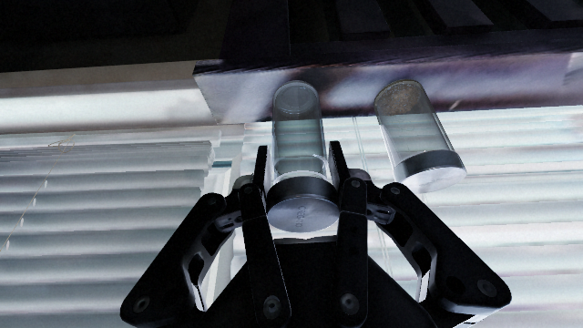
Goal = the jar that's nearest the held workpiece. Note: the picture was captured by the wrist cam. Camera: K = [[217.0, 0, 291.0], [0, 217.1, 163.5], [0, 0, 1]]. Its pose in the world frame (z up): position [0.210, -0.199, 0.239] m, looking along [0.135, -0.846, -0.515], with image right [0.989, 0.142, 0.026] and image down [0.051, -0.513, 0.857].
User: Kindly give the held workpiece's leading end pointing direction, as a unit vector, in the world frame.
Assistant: [0.03, -0.19, -0.98]

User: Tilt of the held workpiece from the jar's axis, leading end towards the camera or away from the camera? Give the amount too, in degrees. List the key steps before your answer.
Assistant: If it were straight, the held workpiece would be seen about 68° from end-on
It's seen about 57° from end-on
Its tail end leans 68 - 57 = 11° towards the camera, so its leading end points away from the camera
Final answer: Away, 11°

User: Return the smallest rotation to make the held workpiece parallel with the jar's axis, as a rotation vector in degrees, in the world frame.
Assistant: [11, 2, 0]

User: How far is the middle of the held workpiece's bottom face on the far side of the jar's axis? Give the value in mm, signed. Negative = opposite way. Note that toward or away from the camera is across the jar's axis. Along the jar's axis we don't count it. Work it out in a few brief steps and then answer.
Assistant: Leading end at x=301, y=197, jar at x=300, y=183
Gap along the axis ≈ 16.0 mm
Pushed straight on, it lands at x=300, y=175
Its miss has a component of 8.3 px towards the camera
Scale that way ≈ 0.65 px/mm
Offset = 8.3 / 0.65 = 12.8 mm
Final answer: -12.8

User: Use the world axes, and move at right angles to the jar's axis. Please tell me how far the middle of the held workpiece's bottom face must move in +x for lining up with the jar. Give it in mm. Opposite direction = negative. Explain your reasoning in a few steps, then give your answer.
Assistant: Move right ≈ -0.5 mm, along [0.98, 0.20, 0.00]
Move away from the camera ≈ 12.7 mm, along [0.20, -0.98, 0.00]
x: -0.5 × 0.98 + 12.7 × 0.2 = 2.0 mm
Final answer: 2.0

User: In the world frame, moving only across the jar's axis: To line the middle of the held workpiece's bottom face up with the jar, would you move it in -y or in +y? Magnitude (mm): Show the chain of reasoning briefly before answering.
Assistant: Move right ≈ -0.5 mm, along [0.98, 0.20, 0.00]
Move away from the camera ≈ 12.7 mm, along [0.20, -0.98, 0.00]
y: -0.5 × 0.2 + 12.7 × -0.98 = -12.5 mm
Final answer: -y, 12.5 mm
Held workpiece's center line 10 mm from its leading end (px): x=302, y=211
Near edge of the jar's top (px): x=299, y=170
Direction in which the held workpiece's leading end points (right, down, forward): [-0.02, -0.74, 0.67]
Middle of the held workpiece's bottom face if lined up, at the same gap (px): x=301, y=204
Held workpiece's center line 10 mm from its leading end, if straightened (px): x=302, y=213
